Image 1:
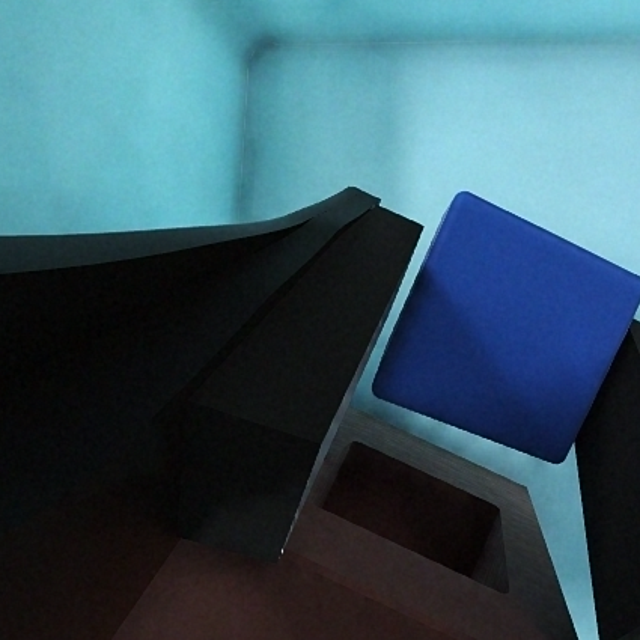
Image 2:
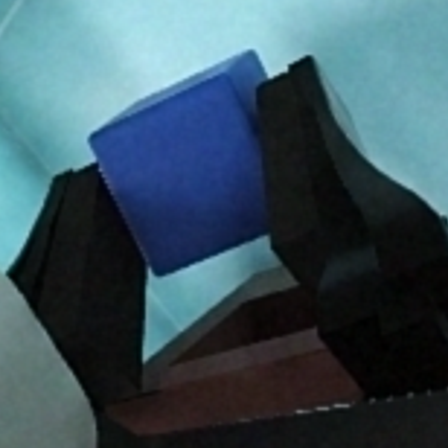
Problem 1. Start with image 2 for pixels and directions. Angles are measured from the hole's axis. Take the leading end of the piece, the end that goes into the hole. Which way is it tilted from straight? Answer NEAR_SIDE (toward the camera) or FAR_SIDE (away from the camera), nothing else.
FAR_SIDE

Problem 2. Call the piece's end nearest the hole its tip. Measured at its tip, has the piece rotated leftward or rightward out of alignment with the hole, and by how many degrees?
Rightward, 4°

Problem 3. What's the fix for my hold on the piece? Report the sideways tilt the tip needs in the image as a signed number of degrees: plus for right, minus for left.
-4°
